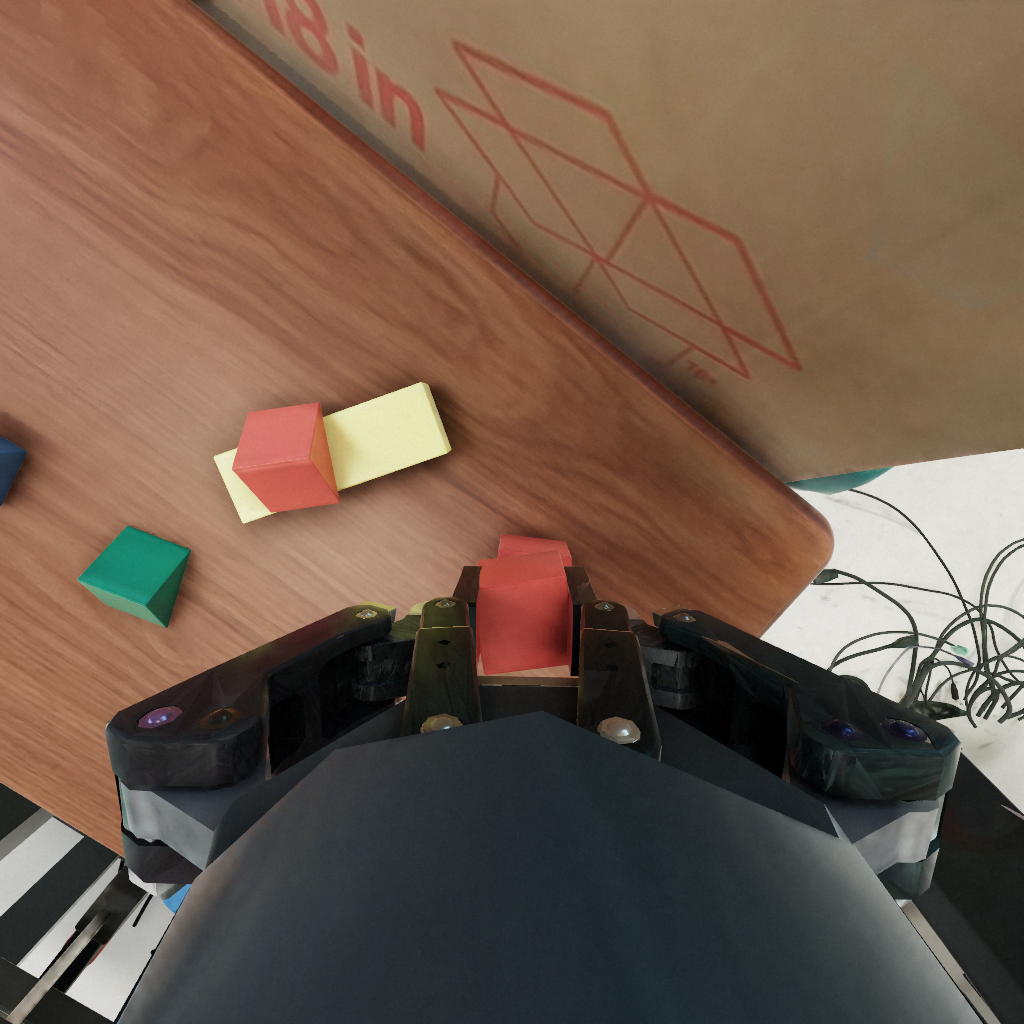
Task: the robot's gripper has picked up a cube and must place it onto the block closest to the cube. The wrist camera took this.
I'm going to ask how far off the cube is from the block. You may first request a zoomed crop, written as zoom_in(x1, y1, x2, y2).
zoom_in(430, 480, 590, 640)
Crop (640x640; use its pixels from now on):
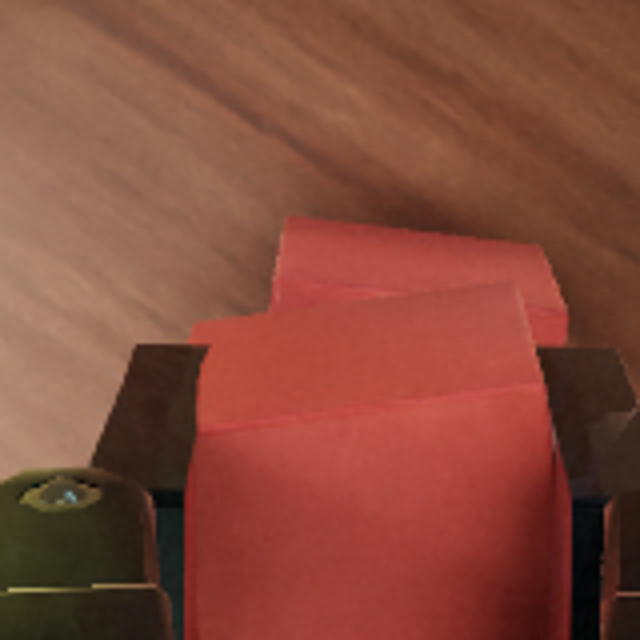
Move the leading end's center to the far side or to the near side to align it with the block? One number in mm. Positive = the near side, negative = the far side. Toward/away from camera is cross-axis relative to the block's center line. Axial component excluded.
-3.3
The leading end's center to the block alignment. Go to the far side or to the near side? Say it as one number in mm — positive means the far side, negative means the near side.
3.3
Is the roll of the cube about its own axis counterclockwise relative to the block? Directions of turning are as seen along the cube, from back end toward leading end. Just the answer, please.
Yes
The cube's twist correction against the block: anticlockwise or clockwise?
The twist correction is clockwise.
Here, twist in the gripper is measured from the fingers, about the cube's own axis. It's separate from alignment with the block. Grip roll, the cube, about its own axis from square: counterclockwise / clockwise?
Counterclockwise
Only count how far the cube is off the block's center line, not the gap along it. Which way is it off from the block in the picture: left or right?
Left
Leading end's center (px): (376, 451)
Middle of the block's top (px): (401, 444)
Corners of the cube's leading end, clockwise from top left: (191, 320), (517, 276), (556, 578), (239, 618)
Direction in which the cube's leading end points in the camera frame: [0.01, -0.19, 0.98]
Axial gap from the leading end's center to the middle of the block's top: 10.9 mm
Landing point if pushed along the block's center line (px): (374, 412)
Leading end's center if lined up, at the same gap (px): (404, 484)
